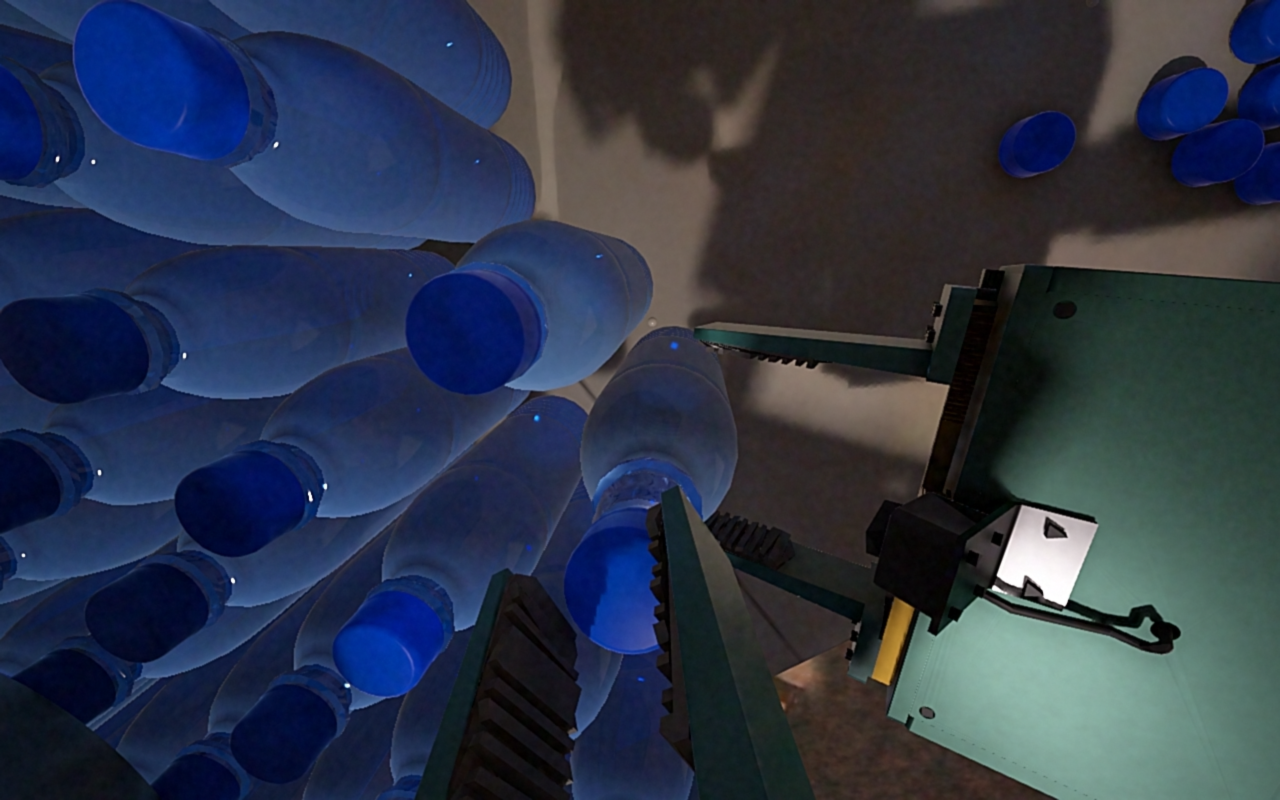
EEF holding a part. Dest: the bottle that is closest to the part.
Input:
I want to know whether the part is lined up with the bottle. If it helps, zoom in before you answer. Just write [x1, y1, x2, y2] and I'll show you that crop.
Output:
[520, 480, 710, 670]
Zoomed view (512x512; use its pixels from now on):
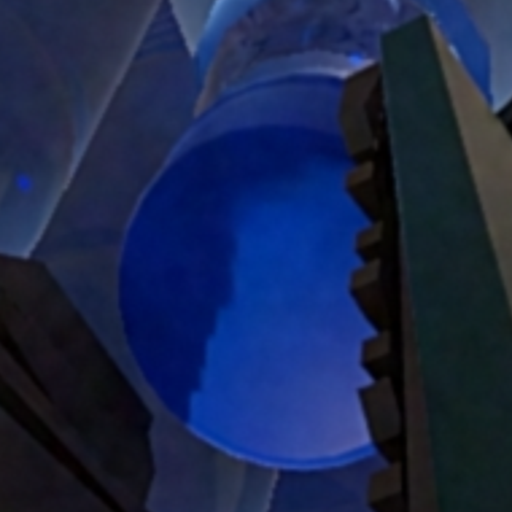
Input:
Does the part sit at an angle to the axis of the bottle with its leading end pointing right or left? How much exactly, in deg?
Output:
right, 6°
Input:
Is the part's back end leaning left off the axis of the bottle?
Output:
yes
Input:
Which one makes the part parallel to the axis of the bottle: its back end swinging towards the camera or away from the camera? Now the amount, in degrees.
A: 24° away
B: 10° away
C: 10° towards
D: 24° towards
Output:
B
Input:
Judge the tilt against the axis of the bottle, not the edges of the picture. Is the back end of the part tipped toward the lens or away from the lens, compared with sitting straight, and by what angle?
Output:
Toward the lens, 10°
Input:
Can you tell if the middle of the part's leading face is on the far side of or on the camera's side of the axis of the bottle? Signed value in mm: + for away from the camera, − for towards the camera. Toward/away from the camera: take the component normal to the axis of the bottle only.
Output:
3
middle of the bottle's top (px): [326, 168]
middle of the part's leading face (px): [314, 232]
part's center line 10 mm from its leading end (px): [291, 285]
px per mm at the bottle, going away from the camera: 9.4
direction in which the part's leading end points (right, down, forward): [0.18, -0.09, 0.98]
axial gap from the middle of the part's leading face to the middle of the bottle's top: 6 mm
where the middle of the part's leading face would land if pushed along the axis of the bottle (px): [321, 195]
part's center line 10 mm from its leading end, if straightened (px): [300, 307]
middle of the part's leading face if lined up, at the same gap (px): [319, 204]
